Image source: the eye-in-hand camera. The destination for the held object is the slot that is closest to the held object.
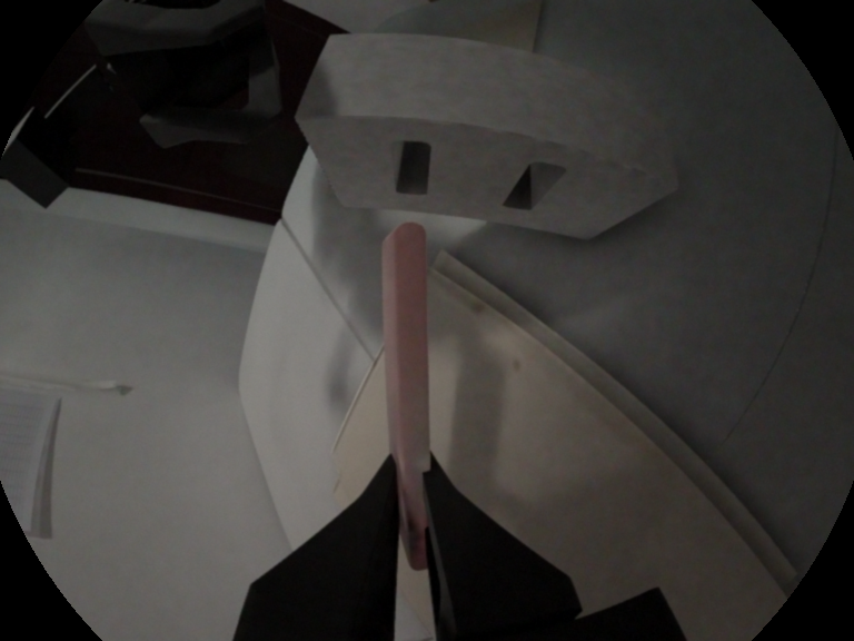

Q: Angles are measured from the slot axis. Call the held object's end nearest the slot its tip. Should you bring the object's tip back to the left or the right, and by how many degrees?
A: The right, 8°

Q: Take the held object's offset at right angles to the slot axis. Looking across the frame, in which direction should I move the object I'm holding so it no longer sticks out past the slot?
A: To the right.

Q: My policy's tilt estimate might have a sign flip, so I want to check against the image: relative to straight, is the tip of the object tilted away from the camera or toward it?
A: The tip is tilted toward the camera.

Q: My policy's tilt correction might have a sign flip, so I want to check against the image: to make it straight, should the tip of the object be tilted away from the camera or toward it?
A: The tip should be tilted away from the camera.

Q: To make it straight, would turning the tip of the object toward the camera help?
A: No
